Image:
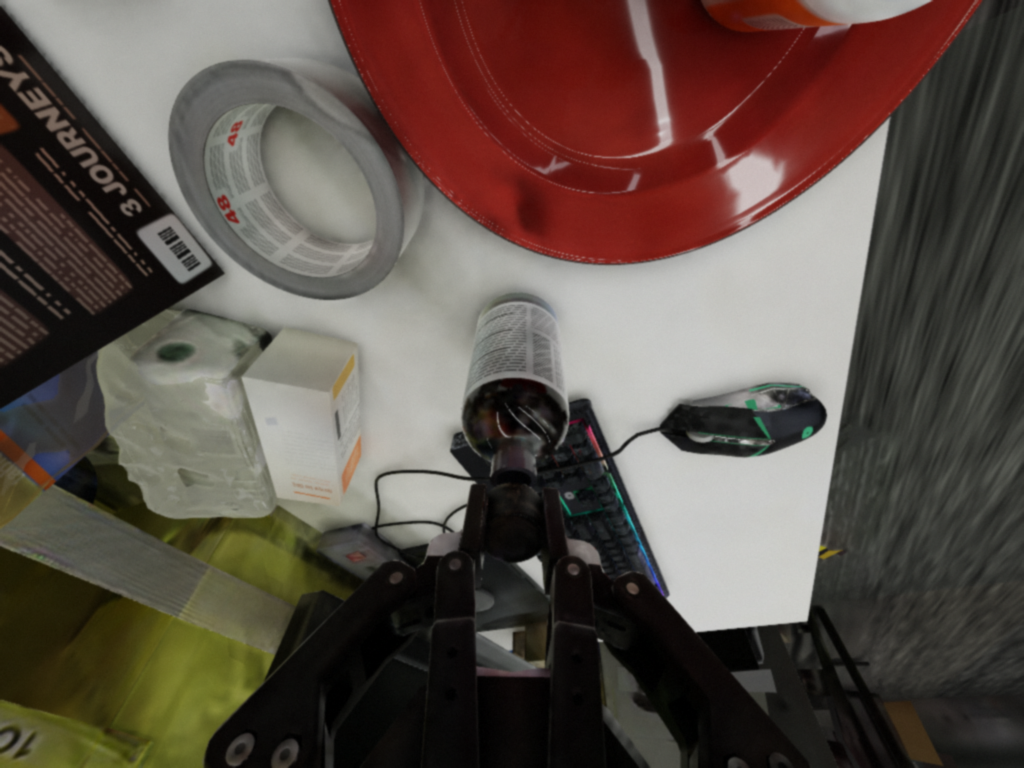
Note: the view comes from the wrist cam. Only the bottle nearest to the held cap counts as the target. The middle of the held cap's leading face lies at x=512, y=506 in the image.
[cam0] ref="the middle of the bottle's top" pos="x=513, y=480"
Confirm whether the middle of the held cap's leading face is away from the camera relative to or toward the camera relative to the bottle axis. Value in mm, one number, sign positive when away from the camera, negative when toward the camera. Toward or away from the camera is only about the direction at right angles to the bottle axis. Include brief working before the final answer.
Leading end at x=512, y=506, bottle at x=513, y=480
Gap along the axis ≈ 11.6 mm
Pushed straight on, it lands at x=513, y=484
Its miss has a component of 4.2 px away from the camera
Scale that way ≈ 1.21 px/mm
Offset = 4.2 / 1.21 = 3.5 mm
So: 3.5

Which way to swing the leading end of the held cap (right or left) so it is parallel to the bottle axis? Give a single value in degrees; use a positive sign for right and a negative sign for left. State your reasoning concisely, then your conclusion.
Leading end at x=512, y=506
20 mm back along its center line: x=512, y=539
If it were straight, that would be at x=511, y=550
The difference has a component of 0.6 px right
At about 2.44 px/mm, that's 0.6 / 2.44 = 0.2 mm
Its rear end leans asin(0.2 / 20) = 1° that way, so its leading end points left
So: 1

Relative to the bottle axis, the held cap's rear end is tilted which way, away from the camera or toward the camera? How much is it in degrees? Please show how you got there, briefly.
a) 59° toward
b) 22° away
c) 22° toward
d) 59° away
If it were straight, the held cap would be seen about 60° from end-on
It's seen about 38° from end-on
Its rear end leans 60 - 38 = 22° toward the camera, so its leading end points away from the camera
So: c
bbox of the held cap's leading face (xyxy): [483, 482, 542, 530]
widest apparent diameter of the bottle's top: 47 px
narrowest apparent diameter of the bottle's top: 27 px
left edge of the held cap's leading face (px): x=482, y=506
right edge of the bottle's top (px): x=537, y=481
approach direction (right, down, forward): [0.03, -0.66, 0.75]
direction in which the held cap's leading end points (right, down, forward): [0.01, -0.35, 0.94]
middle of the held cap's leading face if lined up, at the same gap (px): x=512, y=502
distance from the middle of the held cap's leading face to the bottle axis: 3.5 mm
